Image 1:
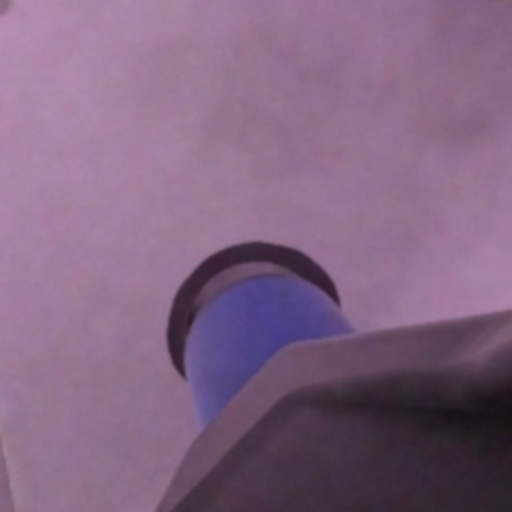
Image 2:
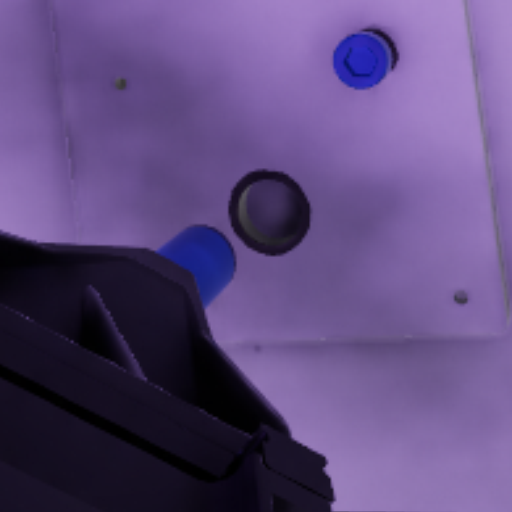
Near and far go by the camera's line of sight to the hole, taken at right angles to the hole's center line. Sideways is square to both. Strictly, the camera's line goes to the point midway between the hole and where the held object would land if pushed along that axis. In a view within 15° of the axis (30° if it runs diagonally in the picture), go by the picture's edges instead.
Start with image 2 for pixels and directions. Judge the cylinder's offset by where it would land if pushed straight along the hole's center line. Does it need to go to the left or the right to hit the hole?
right

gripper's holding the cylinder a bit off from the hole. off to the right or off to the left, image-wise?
to the left

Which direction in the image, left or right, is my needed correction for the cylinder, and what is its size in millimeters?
Right, 7.5 mm

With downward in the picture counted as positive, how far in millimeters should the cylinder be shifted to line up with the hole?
-3.5 mm

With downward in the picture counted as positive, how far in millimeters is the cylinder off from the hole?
+3.5 mm

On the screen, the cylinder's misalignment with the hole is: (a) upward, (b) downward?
(b) downward
